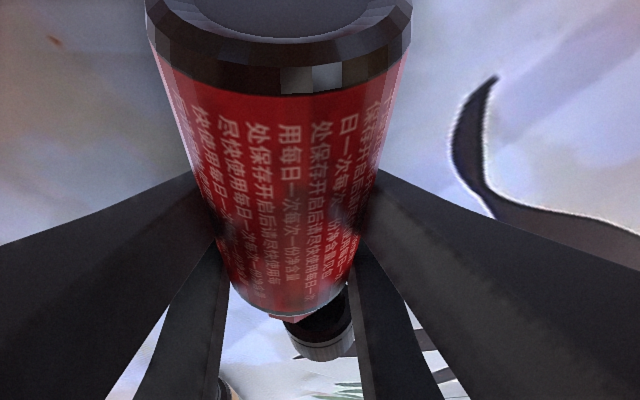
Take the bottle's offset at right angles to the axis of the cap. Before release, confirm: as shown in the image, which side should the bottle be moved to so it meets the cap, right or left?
Right
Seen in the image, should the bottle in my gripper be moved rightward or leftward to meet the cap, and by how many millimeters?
Rightward, 5.4 mm
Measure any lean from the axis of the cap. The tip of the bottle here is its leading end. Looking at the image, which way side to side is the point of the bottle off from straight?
Left
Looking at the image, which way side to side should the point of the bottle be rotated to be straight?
Right
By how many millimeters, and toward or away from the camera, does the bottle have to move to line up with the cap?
0.8 mm away from the camera.
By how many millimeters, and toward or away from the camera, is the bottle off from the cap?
0.8 mm toward the camera.
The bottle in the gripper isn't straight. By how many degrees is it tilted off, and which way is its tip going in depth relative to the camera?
7°, tip away from the camera
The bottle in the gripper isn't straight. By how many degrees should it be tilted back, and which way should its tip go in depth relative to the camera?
7°, tip toward the camera
